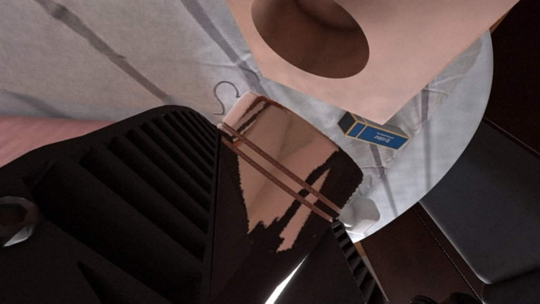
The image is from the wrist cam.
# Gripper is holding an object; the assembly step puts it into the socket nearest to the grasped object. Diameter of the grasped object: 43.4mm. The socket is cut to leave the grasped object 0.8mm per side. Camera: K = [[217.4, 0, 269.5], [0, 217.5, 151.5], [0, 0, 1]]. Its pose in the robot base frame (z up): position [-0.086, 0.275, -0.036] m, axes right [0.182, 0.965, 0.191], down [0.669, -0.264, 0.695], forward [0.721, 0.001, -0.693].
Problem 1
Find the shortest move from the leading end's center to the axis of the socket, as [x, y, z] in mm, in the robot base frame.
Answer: [1.7, -9.8, -13.5]
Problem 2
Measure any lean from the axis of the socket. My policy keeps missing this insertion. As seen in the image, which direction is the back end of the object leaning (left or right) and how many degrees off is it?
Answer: Left, 9 degrees
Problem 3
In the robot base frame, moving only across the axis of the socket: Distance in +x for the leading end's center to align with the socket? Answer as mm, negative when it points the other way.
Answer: +1.7
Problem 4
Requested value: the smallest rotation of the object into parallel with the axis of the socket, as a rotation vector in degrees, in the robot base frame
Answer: [-7, 0, 6]
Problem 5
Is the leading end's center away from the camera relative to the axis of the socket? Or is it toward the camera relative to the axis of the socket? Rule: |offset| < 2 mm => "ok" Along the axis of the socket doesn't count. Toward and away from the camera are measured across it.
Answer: toward
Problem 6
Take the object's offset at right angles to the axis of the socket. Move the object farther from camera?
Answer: Yes
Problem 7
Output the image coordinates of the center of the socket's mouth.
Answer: (306,41)
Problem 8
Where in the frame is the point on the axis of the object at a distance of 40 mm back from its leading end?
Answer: (222,242)
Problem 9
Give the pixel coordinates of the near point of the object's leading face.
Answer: (317,126)
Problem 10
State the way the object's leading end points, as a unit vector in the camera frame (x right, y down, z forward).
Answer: [0.60, -0.80, 0.03]
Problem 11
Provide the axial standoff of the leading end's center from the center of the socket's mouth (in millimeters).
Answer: 32.9 mm
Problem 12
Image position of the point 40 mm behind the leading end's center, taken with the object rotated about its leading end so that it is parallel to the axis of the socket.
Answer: (240,254)
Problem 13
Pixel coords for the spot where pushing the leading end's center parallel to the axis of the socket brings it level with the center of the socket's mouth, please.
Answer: (349,42)
